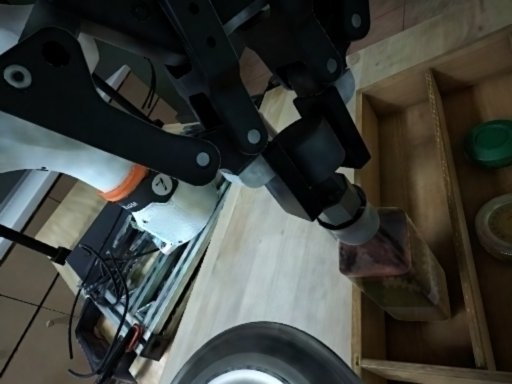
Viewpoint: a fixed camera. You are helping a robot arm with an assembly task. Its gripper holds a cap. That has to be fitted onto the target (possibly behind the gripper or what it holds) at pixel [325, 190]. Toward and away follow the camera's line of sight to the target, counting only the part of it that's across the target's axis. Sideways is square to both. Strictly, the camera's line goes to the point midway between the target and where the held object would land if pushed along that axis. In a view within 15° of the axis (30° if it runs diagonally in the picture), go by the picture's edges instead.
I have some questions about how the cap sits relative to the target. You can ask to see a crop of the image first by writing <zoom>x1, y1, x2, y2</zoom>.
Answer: <zoom>260, 110, 380, 230</zoom>
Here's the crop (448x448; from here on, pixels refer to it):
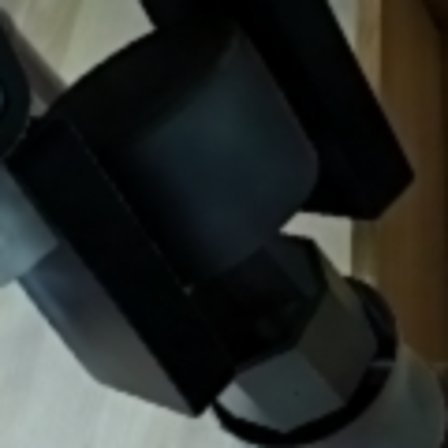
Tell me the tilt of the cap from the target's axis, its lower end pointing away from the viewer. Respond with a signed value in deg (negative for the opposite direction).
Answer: -15
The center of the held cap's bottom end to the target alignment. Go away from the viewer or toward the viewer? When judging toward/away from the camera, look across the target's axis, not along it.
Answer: away
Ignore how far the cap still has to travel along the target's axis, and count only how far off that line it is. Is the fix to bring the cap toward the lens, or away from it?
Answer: Away from the lens, 2.2 mm.
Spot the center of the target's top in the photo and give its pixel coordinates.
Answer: (245, 300)
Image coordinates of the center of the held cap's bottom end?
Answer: (209, 214)
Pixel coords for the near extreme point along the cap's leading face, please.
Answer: (251, 254)
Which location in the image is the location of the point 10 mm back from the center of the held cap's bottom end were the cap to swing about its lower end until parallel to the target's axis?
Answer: (163, 161)
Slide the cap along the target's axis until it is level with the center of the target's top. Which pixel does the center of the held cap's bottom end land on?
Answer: (275, 291)
